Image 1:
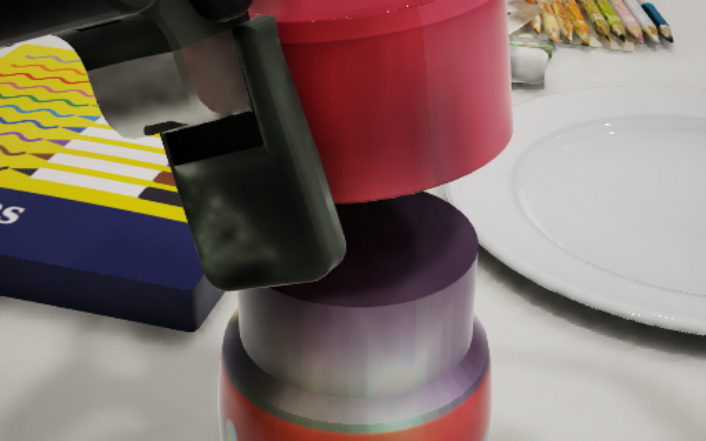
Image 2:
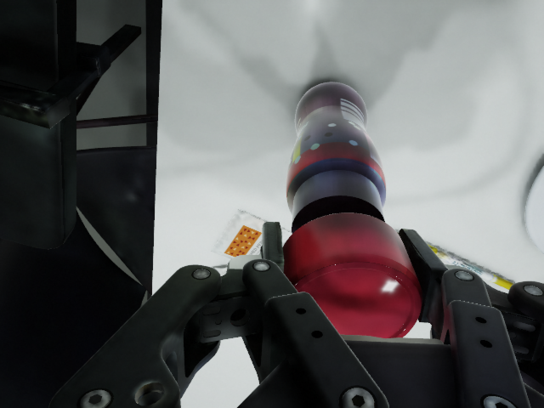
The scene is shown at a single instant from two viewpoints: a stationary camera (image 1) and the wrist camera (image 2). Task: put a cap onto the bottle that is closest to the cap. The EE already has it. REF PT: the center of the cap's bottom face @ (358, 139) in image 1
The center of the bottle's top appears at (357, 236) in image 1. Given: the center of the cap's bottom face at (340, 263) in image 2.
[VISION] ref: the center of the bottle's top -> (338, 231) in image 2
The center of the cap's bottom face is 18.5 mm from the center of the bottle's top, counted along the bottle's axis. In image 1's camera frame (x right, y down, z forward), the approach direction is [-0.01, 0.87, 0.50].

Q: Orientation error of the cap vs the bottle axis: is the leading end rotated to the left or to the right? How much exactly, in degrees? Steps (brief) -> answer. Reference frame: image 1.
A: Leading end at (358, 139)
20 mm back along its center line: (344, 20)
If it were straight, that would be at (359, 22)
The difference has a component of 15.6 px to the left
At about 6.42 px/mm, that's 15.6 / 6.42 = 2.4 mm
Its rear end leans asin(2.4 / 20) = 7° that way, so its leading end points to the right
So: right, 7°
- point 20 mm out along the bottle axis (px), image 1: (358, 130)
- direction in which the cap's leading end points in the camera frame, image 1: [0.11, 0.90, 0.42]
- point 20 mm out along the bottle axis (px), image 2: (340, 266)
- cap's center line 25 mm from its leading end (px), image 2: (348, 309)
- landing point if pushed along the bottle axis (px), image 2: (338, 231)
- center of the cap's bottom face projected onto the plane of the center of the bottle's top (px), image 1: (356, 236)

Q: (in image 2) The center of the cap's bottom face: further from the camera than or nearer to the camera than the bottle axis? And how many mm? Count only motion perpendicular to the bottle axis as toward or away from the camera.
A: nearer, 0.1 mm
